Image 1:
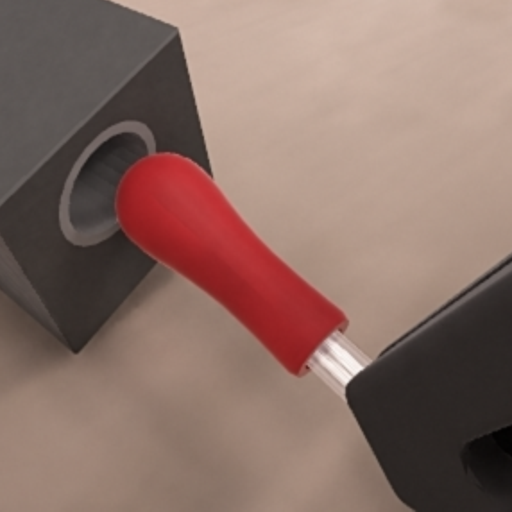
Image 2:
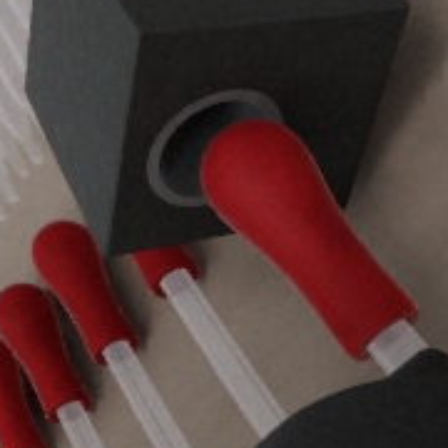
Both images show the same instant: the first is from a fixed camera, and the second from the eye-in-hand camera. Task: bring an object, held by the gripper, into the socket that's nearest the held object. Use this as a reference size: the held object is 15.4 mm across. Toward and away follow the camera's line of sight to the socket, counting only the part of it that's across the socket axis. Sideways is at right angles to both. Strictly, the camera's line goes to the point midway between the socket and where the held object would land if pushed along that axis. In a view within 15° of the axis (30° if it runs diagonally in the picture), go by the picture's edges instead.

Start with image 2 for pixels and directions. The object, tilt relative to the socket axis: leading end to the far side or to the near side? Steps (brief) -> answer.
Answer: If it were straight, the object would be seen about 48° from end-on
It's seen about 59° from end-on
Its tail end leans 59 - 48 = 11° to the far side, so its leading end points to the near side
Final answer: Near side
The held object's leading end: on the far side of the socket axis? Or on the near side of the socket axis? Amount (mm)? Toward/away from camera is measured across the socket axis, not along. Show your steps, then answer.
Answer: Image 2: leading end at (227, 136), socket at (216, 150)
Image 1: leading end at (132, 173), socket at (110, 184)
Let g be the gap along the axis, d the offset away from image 2's camera, and s the offset to the right in image 2
s ≈ 2.5 mm
In image 2 it looks -0.9 mm out along the axis: 0.75 g + 0.66 d - 0.01 s = -0.9
In image 1 it looks -3.4 mm across the axis (down is positive): 0.97 d - 0.24 s = -3.4
Solving: g = 1.4 mm, d = -2.9 mm
Final answer: Near side, 2.9 mm
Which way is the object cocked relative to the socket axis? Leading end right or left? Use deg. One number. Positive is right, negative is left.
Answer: -2
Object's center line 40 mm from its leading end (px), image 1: (339, 363)
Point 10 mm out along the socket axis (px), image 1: (158, 213)
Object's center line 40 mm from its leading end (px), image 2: (399, 350)
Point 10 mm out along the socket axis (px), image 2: (247, 194)
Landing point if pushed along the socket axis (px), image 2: (223, 130)
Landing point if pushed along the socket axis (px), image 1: (126, 169)
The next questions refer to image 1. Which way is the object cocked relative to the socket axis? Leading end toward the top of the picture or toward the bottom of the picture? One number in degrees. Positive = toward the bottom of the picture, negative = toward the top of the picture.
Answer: -11
